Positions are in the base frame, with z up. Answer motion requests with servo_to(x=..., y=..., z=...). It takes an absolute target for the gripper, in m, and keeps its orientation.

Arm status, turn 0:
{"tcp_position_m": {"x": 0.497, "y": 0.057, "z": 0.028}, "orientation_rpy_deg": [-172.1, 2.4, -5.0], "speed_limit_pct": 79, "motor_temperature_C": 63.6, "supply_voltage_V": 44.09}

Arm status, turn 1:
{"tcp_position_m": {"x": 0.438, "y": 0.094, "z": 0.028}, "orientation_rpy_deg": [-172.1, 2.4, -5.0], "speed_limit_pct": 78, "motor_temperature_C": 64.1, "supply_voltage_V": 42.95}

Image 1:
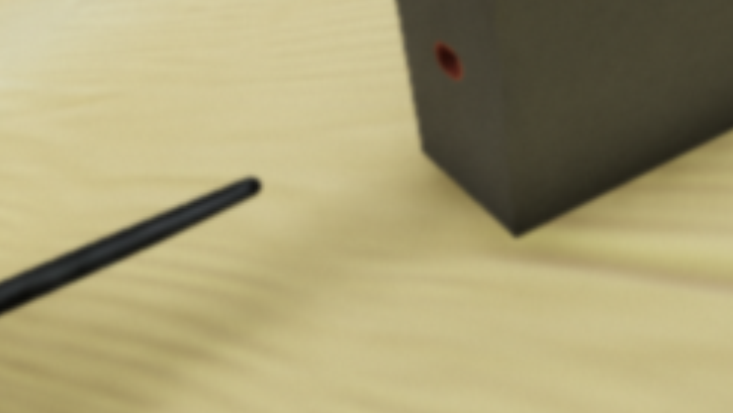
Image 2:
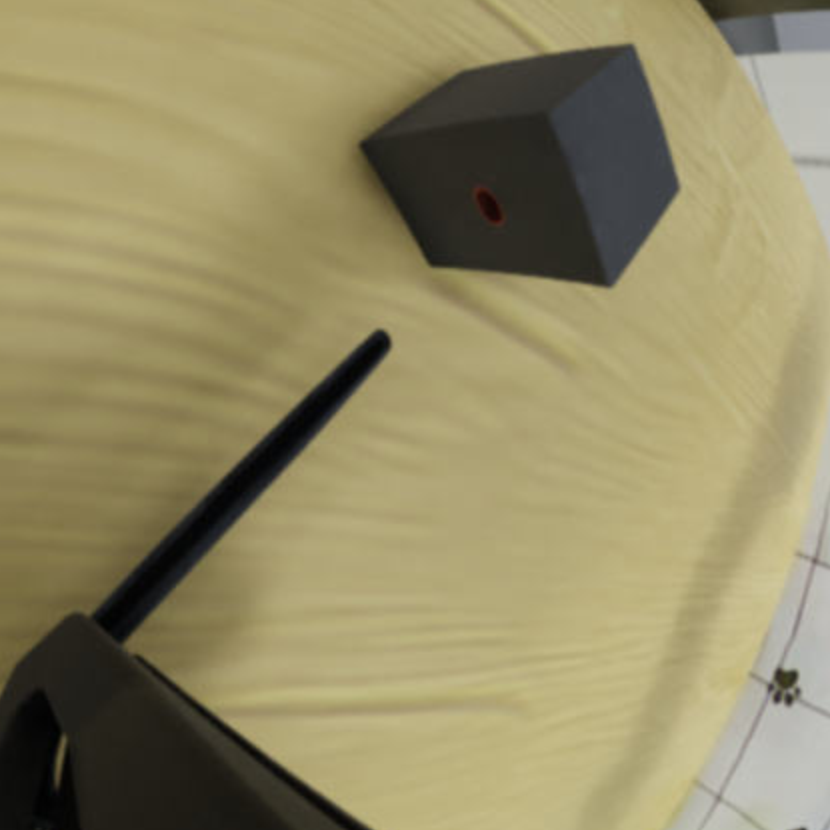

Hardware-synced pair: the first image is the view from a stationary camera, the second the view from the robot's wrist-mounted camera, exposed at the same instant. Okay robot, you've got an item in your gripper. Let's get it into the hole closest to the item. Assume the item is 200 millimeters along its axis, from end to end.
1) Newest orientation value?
[-172.1, 2.4, -5.0]
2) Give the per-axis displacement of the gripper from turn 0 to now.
{"x": -0.059, "y": 0.037, "z": 0.000}
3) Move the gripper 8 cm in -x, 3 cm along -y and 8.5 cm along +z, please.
servo_to(x=0.358, y=0.064, z=0.113)
